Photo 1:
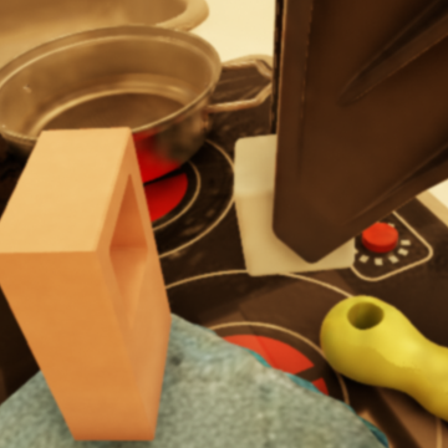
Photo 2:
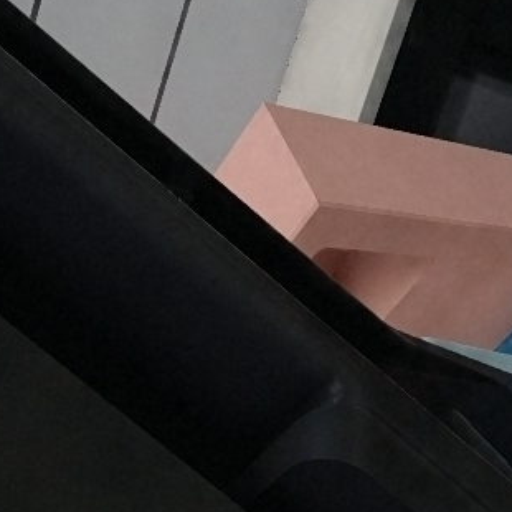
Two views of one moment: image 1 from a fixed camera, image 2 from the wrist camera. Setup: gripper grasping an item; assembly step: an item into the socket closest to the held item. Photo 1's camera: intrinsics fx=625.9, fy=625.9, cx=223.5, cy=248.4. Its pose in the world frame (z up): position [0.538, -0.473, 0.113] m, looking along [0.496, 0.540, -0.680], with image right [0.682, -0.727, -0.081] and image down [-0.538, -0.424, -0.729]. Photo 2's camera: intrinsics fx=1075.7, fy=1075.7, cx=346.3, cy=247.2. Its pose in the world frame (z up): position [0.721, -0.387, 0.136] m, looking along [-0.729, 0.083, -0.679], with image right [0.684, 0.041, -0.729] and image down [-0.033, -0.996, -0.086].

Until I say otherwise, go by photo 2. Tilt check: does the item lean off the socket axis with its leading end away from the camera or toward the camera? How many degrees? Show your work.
If it were straight, the item would be seen about 67° from end-on
It's seen about 62° from end-on
Its tail end leans 67 - 62 = 5° toward the camera, so its leading end points away from the camera
=> away, 5°
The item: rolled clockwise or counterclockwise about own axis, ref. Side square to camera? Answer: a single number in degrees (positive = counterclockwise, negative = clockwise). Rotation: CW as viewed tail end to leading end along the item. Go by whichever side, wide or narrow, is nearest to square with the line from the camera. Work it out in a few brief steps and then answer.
Across its leading end, its midline runs from [368, 449] to [477, 342]
Square to the camera, that would run from [345, 437] to [497, 357]
So it's rolled about 32° counterclockwise
=> 32
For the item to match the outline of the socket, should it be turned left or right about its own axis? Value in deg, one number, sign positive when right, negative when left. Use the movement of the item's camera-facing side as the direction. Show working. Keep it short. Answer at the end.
Across its leading end, its midline runs from [368, 449] to [477, 342]
Matched to the socket, that would run from [375, 449] to [471, 341]
So it's rolled about 6° right
=> -6
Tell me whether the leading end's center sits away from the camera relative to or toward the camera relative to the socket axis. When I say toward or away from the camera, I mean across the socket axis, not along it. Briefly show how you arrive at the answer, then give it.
Photo 2: leading end at [421, 397], socket at [336, 306]
Photo 1: leading end at [240, 206], socket at [130, 251]
Let g be the gap along the axis, d the offset away from photo 2's camera, and s the offset to the right in photo 2
s ≈ 4.8 mm
In photo 2 it looks 16.9 mm out along the axis: 0.87 g + 0.49 d - 0.01 s = 16.9
In photo 1 it looks -9.6 mm across the axis (down is positive): 1.0 d - 0.09 s = -9.6
Solving: g = 24.6 mm, d = -9.2 mm
=> toward
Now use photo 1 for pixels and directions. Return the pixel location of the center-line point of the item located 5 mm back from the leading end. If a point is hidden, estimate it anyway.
[262, 204]
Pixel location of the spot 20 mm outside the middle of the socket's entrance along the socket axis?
[219, 249]
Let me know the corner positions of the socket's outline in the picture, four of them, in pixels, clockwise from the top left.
[130, 170], [148, 250], [131, 332], [108, 252]
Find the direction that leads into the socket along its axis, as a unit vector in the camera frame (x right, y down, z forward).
[-1.00, 0.02, 0.10]
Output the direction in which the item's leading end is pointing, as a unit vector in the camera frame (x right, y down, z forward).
[-0.99, 0.10, 0.12]
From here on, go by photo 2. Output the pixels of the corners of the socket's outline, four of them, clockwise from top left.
[321, 245], [437, 257], [349, 358], [233, 356]
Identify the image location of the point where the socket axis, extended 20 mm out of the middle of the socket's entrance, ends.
[390, 408]
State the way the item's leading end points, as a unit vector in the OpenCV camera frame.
[-0.37, -0.71, 0.60]
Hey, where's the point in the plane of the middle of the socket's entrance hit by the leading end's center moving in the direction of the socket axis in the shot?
[349, 266]
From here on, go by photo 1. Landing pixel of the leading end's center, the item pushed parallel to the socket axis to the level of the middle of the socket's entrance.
[134, 209]
